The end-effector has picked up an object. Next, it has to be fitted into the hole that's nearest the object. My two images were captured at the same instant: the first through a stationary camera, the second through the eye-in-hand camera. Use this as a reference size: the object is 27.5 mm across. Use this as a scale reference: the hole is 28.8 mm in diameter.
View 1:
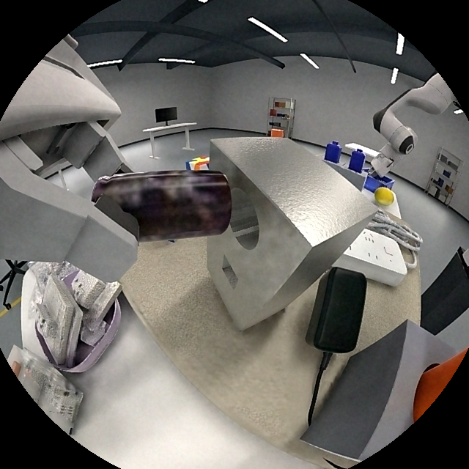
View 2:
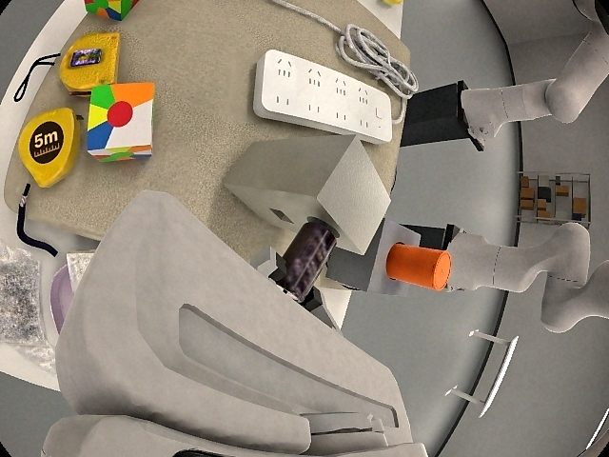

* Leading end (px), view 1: [220, 202]
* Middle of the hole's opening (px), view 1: [240, 219]
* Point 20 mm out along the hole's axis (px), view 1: [198, 231]
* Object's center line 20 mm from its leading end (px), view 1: [173, 205]
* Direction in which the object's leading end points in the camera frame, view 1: [0.92, -0.09, 0.39]
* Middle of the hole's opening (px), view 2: [323, 227]
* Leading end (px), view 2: [320, 233]
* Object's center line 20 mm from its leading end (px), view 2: [306, 255]
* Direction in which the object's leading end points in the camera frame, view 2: [0.50, -0.76, 0.42]
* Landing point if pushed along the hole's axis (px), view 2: [325, 224]
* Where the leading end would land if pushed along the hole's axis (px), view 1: [236, 199]
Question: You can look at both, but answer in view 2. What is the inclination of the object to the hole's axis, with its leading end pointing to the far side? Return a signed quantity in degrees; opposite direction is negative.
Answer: 11
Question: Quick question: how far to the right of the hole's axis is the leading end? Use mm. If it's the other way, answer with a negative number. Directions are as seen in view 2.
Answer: 1
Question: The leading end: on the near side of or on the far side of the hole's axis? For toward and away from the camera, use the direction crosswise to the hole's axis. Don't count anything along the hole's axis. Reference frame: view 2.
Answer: Near side
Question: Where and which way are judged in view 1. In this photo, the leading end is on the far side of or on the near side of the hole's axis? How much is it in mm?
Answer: Near side, 1 mm
